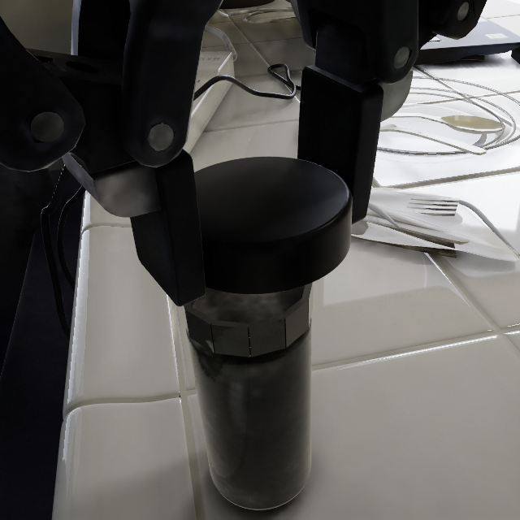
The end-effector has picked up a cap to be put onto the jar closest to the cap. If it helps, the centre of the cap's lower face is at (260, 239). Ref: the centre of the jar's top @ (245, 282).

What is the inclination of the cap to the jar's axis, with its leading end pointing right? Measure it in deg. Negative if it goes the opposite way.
1
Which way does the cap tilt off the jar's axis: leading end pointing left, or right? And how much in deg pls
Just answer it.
1 degree right
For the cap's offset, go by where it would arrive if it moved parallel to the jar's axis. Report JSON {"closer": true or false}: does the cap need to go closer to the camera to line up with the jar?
{"closer": false}
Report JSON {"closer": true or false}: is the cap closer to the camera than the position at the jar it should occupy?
{"closer": true}
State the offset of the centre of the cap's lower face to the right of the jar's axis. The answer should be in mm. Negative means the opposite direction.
4.8
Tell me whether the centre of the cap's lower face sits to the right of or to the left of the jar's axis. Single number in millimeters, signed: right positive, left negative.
4.8
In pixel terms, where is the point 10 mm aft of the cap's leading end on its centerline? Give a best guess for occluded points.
(257, 205)
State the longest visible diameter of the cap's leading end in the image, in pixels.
181
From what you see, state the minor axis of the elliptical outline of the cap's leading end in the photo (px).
98
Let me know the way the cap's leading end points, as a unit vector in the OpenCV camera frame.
[0.07, 0.82, 0.57]
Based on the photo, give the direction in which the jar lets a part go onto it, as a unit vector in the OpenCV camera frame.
[0.05, 0.82, 0.57]
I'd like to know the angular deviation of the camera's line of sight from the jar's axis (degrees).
53
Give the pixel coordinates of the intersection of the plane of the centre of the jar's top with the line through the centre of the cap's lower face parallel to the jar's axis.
(263, 307)
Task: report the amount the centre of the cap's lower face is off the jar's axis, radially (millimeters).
12.7
